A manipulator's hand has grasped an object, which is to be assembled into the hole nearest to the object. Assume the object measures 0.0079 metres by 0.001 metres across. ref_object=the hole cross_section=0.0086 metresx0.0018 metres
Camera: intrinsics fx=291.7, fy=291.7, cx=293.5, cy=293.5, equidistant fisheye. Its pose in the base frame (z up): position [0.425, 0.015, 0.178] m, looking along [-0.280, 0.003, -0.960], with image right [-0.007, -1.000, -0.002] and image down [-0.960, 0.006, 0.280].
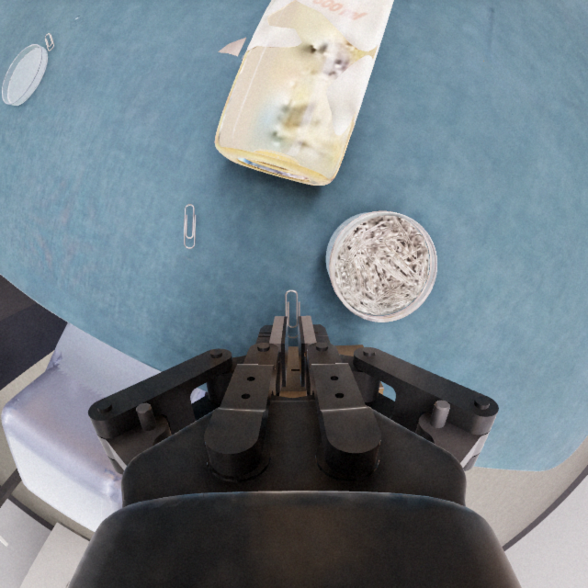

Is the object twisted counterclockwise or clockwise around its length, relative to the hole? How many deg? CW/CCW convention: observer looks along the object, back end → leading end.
Unclear from this view: somewhere between 20° clockwise and 13° counterclockwise. I'd look again from closer, or from another side.
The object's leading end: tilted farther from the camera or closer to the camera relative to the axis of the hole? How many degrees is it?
Farther, 4°
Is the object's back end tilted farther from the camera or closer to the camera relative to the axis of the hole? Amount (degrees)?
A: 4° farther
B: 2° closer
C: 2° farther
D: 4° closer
D
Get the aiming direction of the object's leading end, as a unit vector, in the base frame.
[-1.00, 0.00, -0.07]
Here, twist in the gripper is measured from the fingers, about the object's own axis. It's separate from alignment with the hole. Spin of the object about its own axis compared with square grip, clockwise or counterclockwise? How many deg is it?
Can't tell exactly from this view: somewhere between 25° clockwise and 8° counterclockwise. I'd look again from closer, or from another side.
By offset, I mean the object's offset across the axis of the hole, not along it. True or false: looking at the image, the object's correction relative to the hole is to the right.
True
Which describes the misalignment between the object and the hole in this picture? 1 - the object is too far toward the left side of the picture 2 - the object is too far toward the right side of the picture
1
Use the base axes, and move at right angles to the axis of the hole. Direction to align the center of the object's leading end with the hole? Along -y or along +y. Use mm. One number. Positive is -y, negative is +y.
2.5
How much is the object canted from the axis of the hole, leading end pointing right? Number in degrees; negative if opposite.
0
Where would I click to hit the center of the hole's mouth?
(297, 370)
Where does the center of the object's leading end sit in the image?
(293, 338)
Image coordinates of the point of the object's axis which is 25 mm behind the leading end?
(292, 296)
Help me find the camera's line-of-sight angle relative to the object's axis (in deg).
61°
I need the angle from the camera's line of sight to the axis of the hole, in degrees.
59°
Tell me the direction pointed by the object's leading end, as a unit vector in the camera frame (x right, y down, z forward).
[0.01, 0.94, 0.35]
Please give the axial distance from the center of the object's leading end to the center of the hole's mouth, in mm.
20.4 mm
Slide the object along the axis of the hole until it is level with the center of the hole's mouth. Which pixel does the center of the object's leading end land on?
(293, 369)
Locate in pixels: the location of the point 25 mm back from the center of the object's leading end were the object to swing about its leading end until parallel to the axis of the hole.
(292, 295)
